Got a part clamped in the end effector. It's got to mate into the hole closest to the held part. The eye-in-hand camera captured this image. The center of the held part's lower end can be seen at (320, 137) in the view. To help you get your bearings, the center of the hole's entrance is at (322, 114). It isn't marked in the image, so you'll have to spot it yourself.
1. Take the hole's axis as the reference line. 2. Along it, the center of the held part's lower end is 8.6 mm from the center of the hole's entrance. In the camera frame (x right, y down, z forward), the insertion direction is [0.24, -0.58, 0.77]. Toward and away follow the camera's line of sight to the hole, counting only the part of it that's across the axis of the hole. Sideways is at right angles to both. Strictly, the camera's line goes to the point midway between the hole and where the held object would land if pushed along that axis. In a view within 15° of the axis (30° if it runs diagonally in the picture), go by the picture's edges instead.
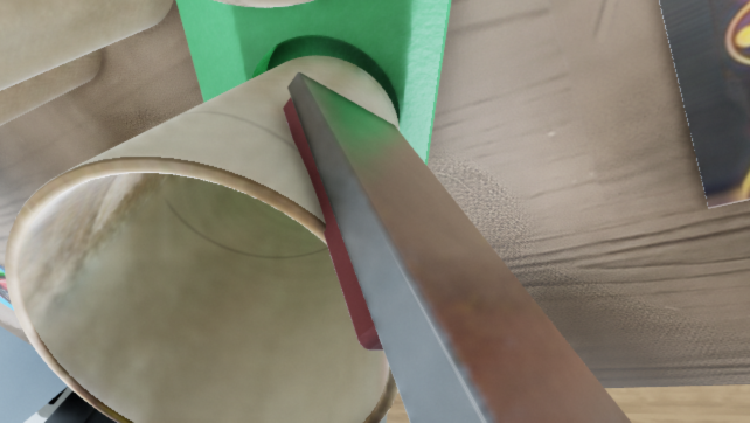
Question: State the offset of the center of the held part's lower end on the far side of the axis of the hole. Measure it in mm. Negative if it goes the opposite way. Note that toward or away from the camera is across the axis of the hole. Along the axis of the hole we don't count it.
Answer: 4
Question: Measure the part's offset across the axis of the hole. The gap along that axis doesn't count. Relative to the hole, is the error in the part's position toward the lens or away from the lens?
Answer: Away from the lens
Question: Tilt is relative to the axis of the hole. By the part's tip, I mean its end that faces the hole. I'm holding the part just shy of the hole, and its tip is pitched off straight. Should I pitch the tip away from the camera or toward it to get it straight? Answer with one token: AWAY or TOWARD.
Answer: TOWARD
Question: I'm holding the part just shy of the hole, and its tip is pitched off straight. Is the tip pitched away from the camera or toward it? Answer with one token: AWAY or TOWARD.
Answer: AWAY
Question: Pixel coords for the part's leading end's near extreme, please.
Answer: (361, 68)
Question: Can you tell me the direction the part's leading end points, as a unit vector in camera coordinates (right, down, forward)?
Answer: [0.14, -0.41, 0.90]
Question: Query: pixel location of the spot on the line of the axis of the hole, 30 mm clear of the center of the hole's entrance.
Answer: (296, 156)
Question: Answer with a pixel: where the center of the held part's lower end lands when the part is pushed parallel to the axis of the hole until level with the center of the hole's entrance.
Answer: (326, 126)
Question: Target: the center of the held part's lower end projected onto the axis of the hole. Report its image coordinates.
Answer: (315, 125)
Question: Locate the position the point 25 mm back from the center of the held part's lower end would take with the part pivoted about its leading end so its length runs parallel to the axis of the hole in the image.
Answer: (298, 175)
